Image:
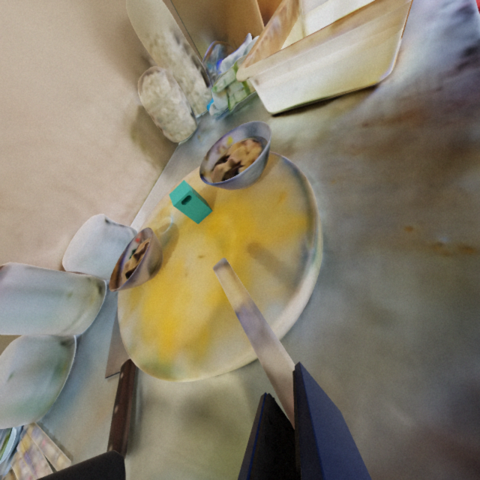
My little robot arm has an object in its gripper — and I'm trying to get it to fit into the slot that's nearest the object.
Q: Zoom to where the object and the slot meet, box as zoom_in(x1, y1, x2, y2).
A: zoom_in(110, 140, 300, 330)
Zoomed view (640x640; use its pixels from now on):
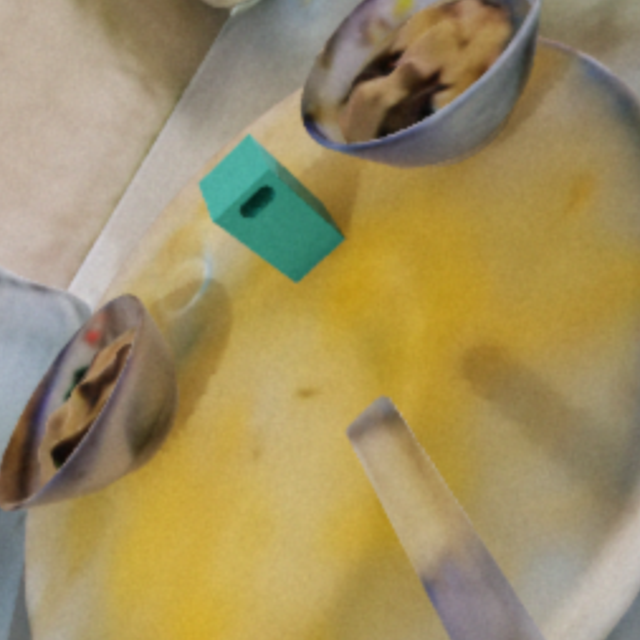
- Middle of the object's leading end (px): (368, 417)
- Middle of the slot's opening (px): (257, 202)
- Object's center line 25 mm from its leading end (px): (400, 471)
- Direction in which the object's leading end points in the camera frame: [-0.44, -0.50, 0.75]
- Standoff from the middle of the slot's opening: 152 mm
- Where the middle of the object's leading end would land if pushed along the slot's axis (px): (254, 190)
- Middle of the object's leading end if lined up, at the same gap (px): (370, 430)
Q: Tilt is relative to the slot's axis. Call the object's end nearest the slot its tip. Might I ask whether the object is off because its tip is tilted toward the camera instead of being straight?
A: No
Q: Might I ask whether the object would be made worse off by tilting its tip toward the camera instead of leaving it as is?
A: No
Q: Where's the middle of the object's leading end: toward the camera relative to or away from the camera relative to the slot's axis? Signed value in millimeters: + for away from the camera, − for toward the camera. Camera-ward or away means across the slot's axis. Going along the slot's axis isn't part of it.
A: -7
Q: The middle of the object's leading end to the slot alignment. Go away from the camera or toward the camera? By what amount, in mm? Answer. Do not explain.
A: 7 mm away
